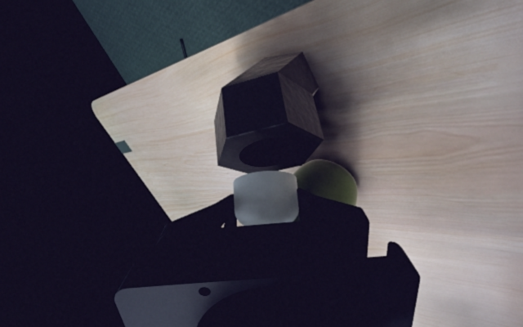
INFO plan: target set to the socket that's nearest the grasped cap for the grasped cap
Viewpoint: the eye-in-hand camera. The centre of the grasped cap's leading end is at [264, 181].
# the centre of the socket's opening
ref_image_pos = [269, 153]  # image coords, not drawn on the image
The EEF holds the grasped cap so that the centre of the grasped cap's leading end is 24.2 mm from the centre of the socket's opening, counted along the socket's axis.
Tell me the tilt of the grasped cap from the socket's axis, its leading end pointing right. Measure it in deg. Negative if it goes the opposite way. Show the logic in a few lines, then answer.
Leading end at [264, 181]
20 mm back along its center line: [266, 209]
If it were straight, that would be at [269, 209]
The difference has a component of 2.6 px left
At about 1.51 px/mm, that's 2.6 / 1.51 = 1.7 mm
Its tail end leans asin(1.7 / 20) = 5° that way, so its leading end points right
Answer: 5
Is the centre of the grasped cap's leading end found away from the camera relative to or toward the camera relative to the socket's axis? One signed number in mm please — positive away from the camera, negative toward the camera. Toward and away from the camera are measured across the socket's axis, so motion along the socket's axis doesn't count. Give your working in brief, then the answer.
Leading end at [264, 181], socket at [269, 153]
Gap along the axis ≈ 24.2 mm
Pushed straight in, it lands at [260, 150]
Its miss has a component of 4.8 px toward the camera
Scale that way ≈ 0.62 px/mm
Offset = 4.8 / 0.62 = 7.7 mm
Answer: -7.7
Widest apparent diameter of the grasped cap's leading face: 63 px
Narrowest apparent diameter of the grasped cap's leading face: 19 px
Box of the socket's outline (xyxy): [239, 138, 299, 166]
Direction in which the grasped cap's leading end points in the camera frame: [-0.06, -0.93, 0.36]
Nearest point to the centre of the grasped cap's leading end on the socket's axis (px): [274, 183]
